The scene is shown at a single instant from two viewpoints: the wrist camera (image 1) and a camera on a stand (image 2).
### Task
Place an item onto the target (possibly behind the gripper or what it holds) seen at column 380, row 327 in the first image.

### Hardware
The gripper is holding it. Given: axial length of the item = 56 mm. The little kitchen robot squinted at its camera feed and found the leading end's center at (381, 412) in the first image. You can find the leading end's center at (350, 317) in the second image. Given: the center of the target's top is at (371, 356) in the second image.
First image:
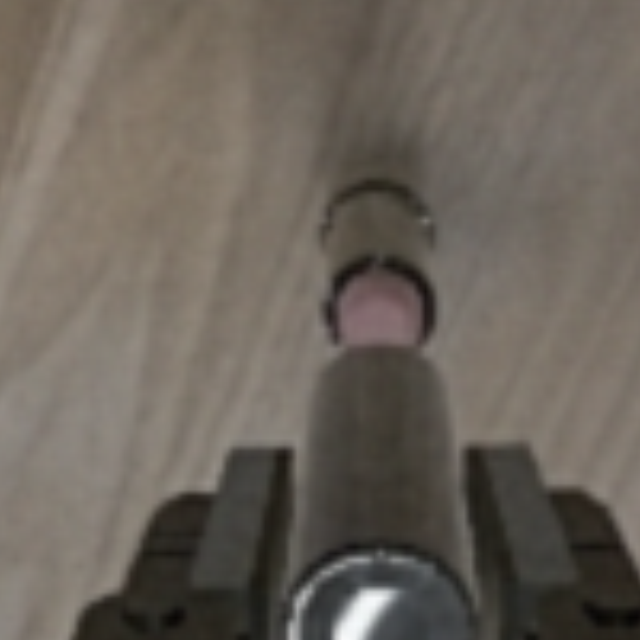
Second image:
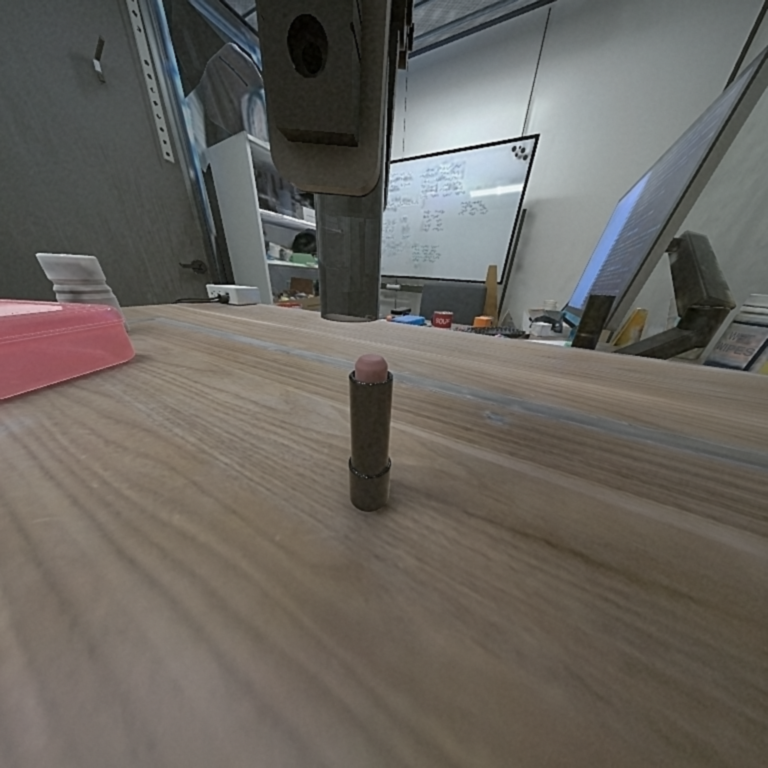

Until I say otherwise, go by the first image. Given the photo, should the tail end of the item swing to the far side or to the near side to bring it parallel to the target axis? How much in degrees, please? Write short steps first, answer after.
Leading end at (381, 412)
50 mm back along its center line: (380, 604)
If it were straight, that would be at (386, 609)
The difference has a component of 5.9 px to the near side
At about 9.67 px/mm, that's 5.9 / 9.67 = 0.6 mm
Its tail end leans asin(0.6 / 50) = 1° that way, so its leading end points to the far side
Answer: 1 deg to the far side
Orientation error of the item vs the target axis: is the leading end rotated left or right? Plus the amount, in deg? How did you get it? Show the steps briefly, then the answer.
Leading end at (381, 412)
50 mm back along its center line: (380, 604)
If it were straight, that would be at (386, 609)
The difference has a component of 5.5 px left
At about 10.69 px/mm, that's 5.5 / 10.69 = 0.5 mm
Its tail end leans asin(0.5 / 50) = 1° that way, so its leading end points right
Answer: 1 deg right
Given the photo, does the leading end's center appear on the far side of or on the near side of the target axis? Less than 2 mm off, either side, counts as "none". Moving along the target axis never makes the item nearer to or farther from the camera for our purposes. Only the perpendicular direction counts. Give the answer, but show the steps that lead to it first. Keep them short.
The first image: leading end at (381, 412), target at (380, 327)
The second image: leading end at (350, 317), target at (371, 356)
Let g be the gap along the axis, d the offset away from the first image's camera, and s the offset to the right in the first image
s ≈ -0.2 mm
In the first image it looks 10.8 mm out along the axis: 0.31 g + 0.95 d = 10.8
In the second image it looks 12.6 mm out along the axis: 0.95 g + 0.03 d - 0.32 s = 12.6
Solving: g = 13.0 mm, d = 7.1 mm
Answer: far side
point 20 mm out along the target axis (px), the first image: (381, 379)
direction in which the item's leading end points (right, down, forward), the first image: [0.02, -0.24, 0.97]
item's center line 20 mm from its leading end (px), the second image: (349, 245)
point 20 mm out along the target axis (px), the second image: (372, 295)
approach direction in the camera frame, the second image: [-0.04, 0.90, 0.43]
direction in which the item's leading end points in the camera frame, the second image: [-0.05, 0.91, 0.42]
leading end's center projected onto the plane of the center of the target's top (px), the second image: (351, 355)
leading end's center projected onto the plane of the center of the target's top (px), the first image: (380, 377)
